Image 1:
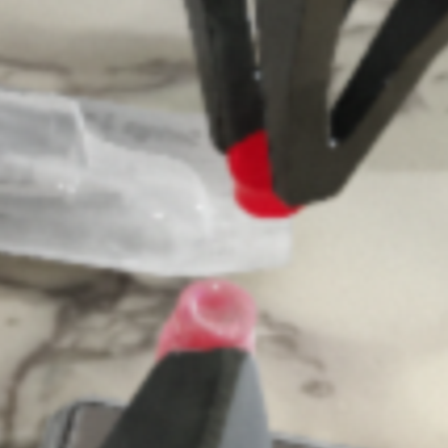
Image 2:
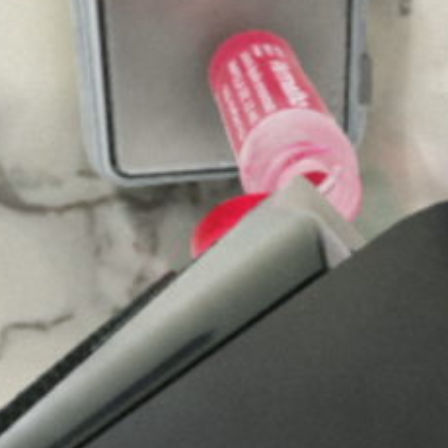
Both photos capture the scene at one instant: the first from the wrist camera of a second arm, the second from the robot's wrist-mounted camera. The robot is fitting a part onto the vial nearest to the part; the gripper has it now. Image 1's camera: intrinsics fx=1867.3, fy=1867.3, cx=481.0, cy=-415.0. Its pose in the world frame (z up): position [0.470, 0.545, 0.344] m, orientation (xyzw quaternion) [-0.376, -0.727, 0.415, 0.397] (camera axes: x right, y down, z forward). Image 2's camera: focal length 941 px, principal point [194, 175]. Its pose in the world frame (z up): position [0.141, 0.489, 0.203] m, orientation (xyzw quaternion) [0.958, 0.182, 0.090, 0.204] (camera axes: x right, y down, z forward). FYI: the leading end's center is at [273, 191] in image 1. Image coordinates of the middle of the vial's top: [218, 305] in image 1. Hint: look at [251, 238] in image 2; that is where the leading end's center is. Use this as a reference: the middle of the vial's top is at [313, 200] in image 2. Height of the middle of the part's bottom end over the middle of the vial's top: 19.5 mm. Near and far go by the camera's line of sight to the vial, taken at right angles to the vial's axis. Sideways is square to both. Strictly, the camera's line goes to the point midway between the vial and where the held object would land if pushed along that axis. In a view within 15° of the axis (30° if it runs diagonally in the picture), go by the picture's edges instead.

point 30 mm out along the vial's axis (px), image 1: [252, 184]
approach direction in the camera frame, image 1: [-0.27, 0.90, 0.34]
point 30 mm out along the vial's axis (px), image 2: [363, 309]
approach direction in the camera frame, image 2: [-0.10, -0.42, 0.90]
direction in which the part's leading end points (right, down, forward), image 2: [-0.15, -0.62, 0.77]
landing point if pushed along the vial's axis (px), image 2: [232, 175]
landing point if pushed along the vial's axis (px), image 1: [251, 267]
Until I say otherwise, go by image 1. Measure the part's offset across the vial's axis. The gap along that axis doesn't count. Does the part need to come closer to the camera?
Yes.
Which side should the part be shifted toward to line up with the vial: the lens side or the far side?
the lens side
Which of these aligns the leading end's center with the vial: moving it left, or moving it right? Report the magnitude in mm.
left, 4.3 mm
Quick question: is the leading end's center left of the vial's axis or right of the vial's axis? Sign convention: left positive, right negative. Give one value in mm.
-4.3
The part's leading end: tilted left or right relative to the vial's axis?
right
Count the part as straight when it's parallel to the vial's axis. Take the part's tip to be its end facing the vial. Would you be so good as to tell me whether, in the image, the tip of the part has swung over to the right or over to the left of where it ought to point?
It has swung 13° over to the right.
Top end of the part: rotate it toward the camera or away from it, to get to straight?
Away
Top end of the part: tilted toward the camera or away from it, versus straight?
Toward
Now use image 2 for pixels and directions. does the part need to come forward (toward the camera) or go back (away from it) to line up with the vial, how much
back, 9.1 mm
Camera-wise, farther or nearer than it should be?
Nearer
